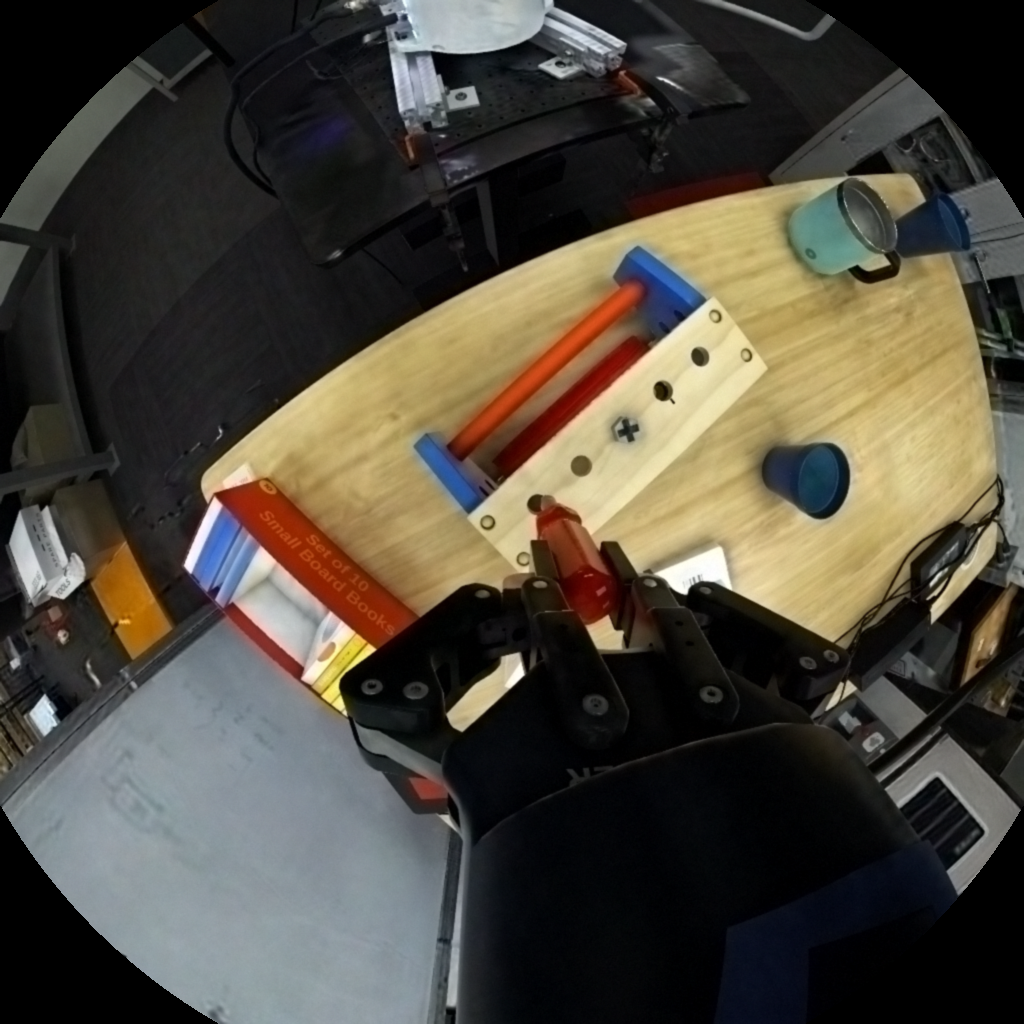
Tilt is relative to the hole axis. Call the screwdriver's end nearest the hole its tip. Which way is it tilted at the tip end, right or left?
left

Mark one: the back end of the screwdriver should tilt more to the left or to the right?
left

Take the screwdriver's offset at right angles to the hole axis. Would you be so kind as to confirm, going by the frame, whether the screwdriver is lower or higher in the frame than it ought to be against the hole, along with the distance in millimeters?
Higher, 8.3 mm

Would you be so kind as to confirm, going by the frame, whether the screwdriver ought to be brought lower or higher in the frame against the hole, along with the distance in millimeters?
Lower, 8.3 mm

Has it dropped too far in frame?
No

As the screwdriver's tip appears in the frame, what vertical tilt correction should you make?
Tip tilted down

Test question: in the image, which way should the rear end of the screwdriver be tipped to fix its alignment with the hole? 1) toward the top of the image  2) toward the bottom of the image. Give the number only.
1

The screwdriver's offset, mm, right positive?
4.5 mm
